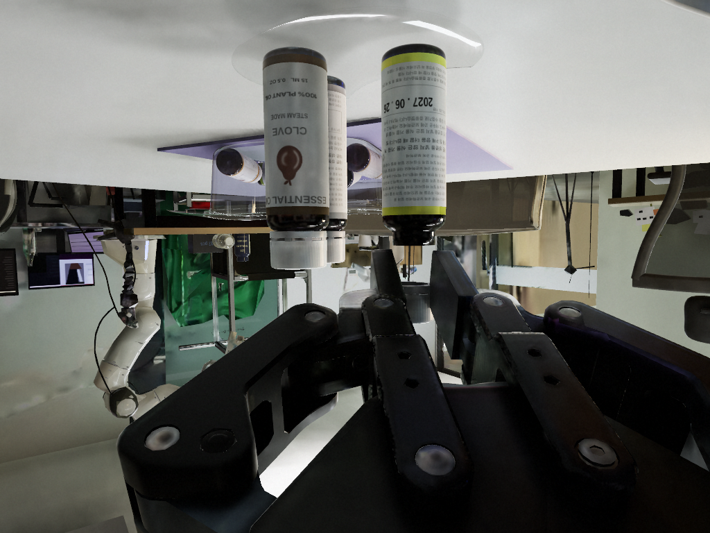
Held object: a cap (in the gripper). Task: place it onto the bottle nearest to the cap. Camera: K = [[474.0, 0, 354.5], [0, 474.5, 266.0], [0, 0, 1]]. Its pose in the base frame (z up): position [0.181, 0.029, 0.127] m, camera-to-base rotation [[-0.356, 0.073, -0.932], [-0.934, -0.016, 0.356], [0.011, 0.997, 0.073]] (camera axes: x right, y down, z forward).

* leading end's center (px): x=406, y=283
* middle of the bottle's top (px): x=413, y=245
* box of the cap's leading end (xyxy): [378, 281, 435, 286]
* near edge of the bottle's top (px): x=414, y=245
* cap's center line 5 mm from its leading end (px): x=406, y=296
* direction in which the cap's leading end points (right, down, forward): [0.01, -1.00, -0.05]
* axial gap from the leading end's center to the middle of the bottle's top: 14.6 mm
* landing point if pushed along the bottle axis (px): x=406, y=245
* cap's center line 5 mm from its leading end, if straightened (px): x=406, y=296
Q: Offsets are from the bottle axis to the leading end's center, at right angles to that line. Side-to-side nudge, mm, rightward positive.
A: 2.7 mm
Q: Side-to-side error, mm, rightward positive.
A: -2.7 mm
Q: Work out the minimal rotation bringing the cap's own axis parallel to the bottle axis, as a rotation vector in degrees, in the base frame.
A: [0, -2, 0]
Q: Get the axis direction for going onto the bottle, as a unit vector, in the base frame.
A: [0.00, 0.00, -1.00]
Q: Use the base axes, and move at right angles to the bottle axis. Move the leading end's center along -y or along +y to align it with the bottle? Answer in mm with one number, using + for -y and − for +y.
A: 2.7
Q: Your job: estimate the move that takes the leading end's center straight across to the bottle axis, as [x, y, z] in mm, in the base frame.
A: [-0.5, -2.7, 0.0]
